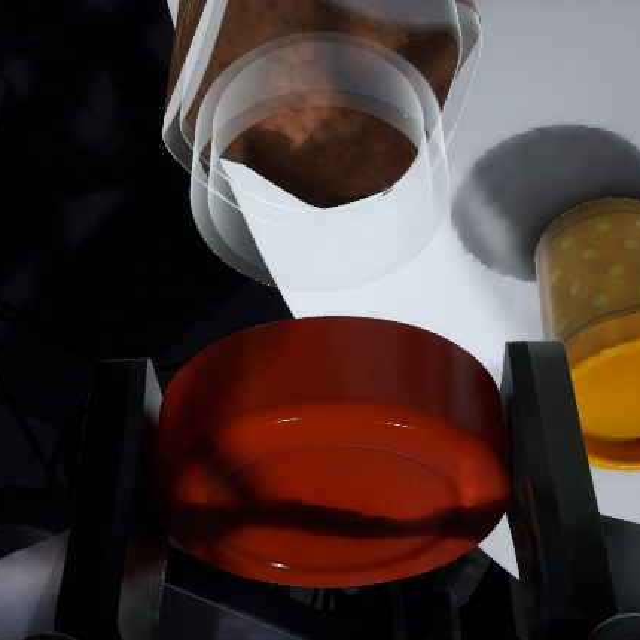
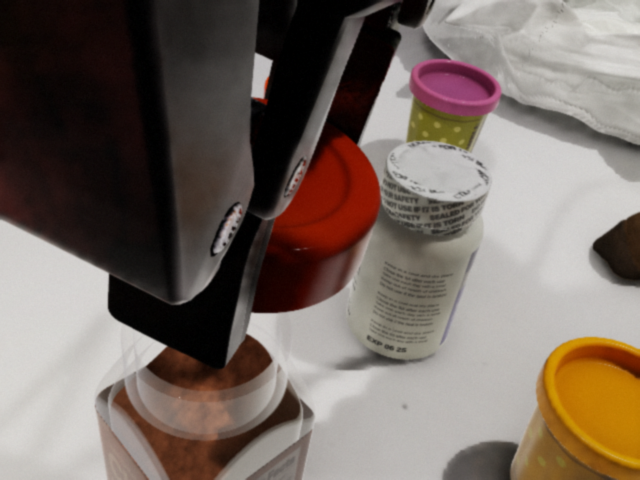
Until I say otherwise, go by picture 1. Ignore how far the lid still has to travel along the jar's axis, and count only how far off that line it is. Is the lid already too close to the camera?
No

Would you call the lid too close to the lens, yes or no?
No

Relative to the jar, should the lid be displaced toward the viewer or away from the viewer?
Toward the viewer

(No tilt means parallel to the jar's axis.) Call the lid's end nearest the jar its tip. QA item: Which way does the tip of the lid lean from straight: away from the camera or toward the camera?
The tip leans 6.5° toward the camera.

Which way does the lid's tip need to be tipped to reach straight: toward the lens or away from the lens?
Away from the lens, by 6.5°.

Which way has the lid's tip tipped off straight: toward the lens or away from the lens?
Toward the lens, by 6.5°.
